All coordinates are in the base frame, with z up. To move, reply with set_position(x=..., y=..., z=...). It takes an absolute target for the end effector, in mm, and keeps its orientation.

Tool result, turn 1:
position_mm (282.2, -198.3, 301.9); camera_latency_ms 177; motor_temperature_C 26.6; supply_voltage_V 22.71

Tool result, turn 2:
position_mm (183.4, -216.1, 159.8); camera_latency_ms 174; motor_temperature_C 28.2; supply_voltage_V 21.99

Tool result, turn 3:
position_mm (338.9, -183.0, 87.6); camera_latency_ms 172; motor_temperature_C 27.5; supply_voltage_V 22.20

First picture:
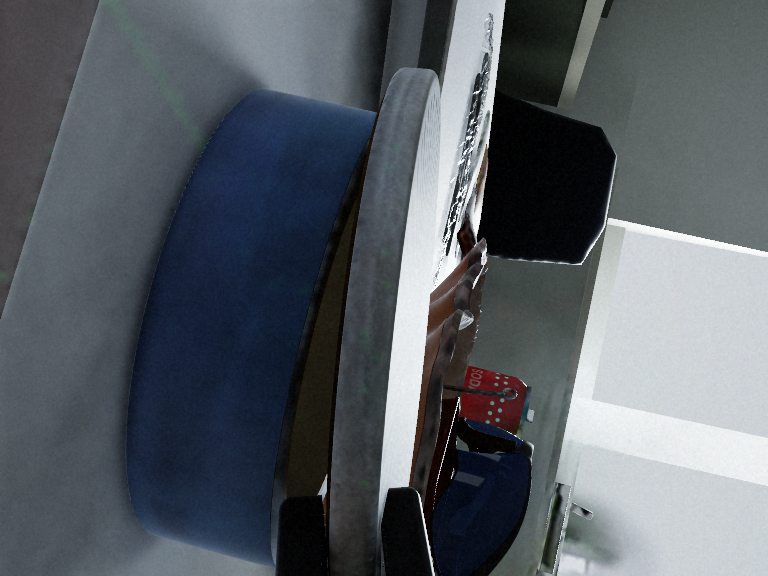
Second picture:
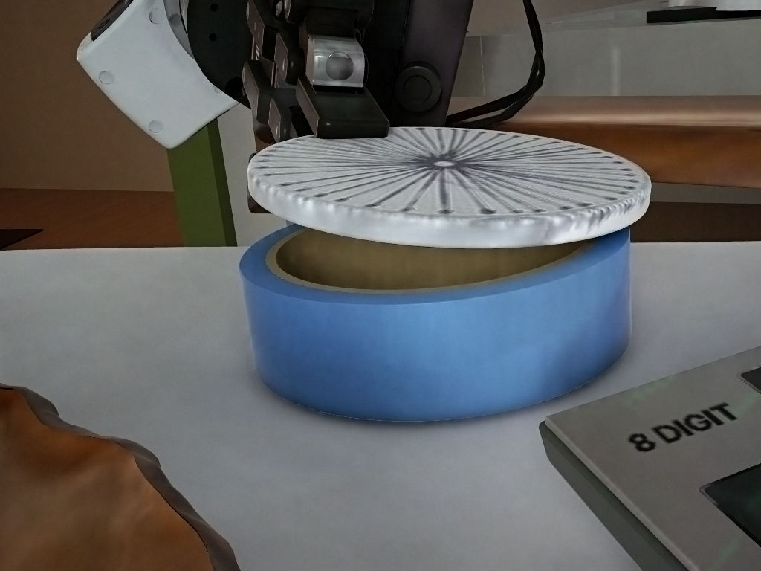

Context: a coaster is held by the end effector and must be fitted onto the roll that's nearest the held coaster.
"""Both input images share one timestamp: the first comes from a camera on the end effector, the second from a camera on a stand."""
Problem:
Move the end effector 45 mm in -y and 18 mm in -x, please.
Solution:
set_position(x=320.9, y=-228.0, z=87.6)
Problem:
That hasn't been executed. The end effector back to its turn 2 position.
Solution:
set_position(x=183.4, y=-216.1, z=159.8)
